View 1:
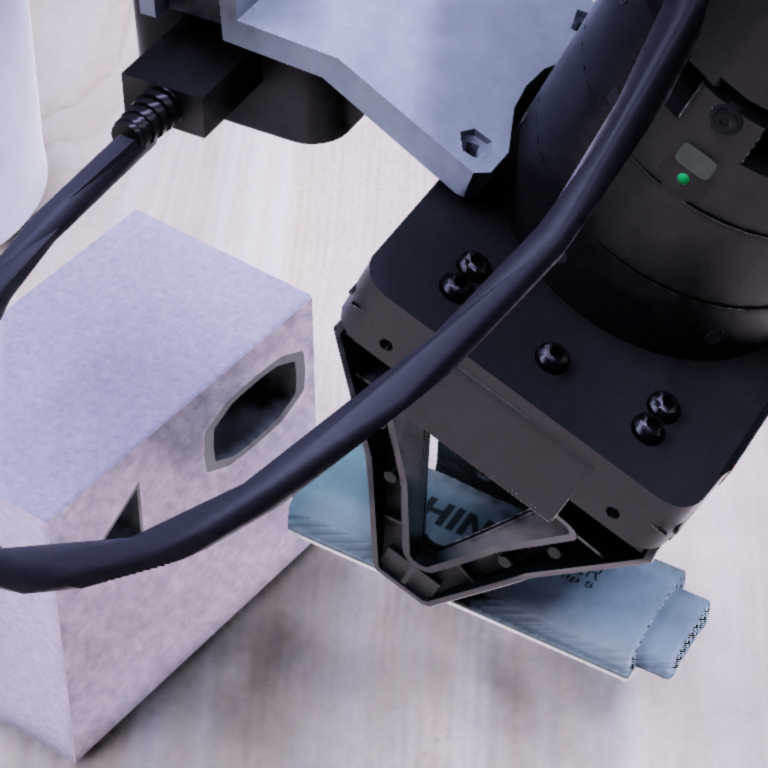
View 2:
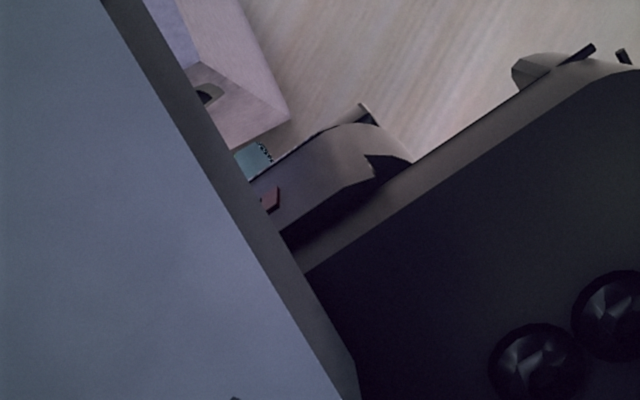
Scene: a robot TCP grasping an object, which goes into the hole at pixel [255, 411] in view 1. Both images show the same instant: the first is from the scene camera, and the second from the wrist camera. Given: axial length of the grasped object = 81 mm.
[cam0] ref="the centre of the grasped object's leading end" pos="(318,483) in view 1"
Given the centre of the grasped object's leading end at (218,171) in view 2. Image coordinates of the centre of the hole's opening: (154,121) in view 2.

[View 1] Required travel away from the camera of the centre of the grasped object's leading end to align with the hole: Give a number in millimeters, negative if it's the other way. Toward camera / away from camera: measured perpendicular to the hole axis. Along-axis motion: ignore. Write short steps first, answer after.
View 1: leading end at (318,483), hole at (255,411)
View 2: leading end at (218,171), hole at (154,121)
Let g be the gap along the axis, d the offset away from view 1's camera, and s the offset downward in view 1
s ≈ 7.0 mm
In view 1 it looks 17.7 mm out along the axis: 0.88 g + 0.48 d = 17.7
In view 2 it looks 8.8 mm across the axis (right is positive): 0.86 d - 0.51 s = 8.8
Solving: g = 12.3 mm, d = 14.4 mm
So: -14.4

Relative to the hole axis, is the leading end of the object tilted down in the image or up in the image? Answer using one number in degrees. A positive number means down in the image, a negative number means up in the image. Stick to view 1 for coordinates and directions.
+5

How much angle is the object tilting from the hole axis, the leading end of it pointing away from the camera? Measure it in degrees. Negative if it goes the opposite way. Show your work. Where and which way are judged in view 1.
If it were straight, the object would be seen about 63° from end-on
It's seen about 71° from end-on
Its tail end leans 71 - 63 = 8° away from the camera, so its leading end points towards the camera
So: -8

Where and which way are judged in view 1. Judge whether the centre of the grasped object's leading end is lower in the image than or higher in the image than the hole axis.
Lower

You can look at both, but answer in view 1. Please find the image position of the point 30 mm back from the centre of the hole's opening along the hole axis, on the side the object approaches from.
(377,474)

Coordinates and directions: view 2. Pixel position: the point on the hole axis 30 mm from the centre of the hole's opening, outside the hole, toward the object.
(211,251)

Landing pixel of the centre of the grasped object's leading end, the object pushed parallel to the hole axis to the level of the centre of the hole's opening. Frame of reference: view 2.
(197,124)

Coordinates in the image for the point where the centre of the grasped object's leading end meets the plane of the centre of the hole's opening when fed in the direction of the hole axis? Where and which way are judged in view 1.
(269,458)

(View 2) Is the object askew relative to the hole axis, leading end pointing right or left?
Left

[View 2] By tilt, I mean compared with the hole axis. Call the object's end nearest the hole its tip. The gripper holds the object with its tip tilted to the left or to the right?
The tip is tilted to the left.
